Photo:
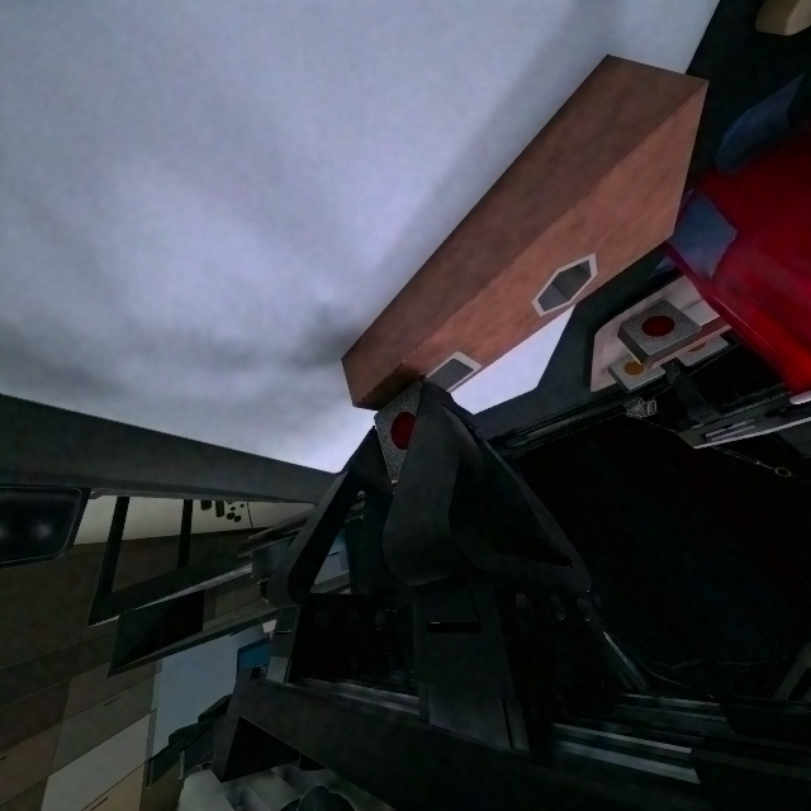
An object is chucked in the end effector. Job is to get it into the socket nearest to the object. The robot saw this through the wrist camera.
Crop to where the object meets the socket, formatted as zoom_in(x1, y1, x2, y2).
zoom_in(290, 300, 490, 500)
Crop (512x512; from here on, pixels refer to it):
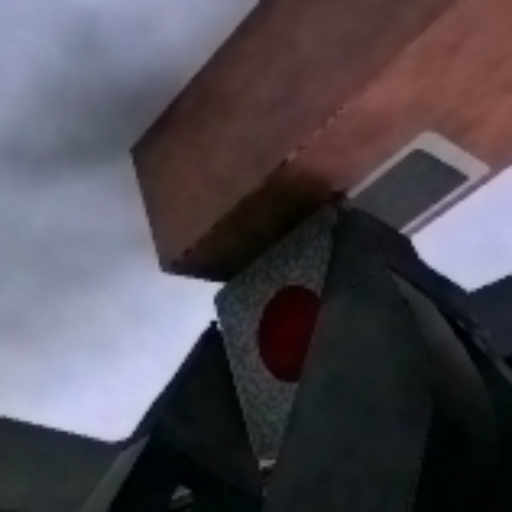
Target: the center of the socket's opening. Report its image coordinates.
(374, 217)
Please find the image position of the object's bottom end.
(296, 257)
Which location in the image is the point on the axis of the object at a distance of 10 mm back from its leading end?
(312, 297)
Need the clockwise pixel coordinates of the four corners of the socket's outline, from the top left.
(279, 257), (417, 146), (471, 177), (342, 272)
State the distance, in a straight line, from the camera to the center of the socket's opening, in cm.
13.5 cm
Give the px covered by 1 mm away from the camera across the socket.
2.2
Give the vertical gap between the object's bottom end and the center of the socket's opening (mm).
2.2 mm
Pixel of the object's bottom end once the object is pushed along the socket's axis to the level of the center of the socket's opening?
(293, 248)
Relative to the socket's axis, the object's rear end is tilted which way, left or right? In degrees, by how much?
0°
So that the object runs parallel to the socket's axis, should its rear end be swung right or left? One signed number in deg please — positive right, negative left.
0
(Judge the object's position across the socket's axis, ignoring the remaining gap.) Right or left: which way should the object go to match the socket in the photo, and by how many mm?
Right, 18.8 mm
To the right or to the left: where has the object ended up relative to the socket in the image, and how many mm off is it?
To the left, 18.8 mm
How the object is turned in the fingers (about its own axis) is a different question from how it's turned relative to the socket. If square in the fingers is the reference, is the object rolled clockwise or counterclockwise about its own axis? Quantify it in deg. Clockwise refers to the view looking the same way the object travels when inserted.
clockwise, 3°
